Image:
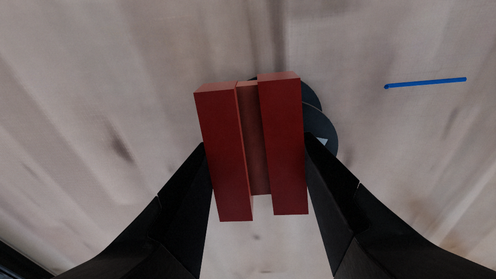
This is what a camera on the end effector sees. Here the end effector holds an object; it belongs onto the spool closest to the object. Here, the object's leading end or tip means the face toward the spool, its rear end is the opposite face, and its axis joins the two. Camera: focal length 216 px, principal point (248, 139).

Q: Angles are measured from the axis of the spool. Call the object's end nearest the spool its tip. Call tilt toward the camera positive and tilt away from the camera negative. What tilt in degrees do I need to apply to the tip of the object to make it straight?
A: +11°
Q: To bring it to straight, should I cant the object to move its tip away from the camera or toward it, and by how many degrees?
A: Tip toward the camera, 11°
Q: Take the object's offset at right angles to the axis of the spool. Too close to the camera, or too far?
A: Too close.
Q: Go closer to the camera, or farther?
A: Farther.
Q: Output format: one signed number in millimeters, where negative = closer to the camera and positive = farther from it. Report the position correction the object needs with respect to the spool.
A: 17.1
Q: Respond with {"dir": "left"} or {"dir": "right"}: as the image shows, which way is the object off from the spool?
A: {"dir": "left"}
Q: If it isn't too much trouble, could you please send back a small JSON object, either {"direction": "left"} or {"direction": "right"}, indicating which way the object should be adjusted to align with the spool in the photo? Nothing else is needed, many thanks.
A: {"direction": "right"}
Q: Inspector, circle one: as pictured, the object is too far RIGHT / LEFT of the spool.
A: Left
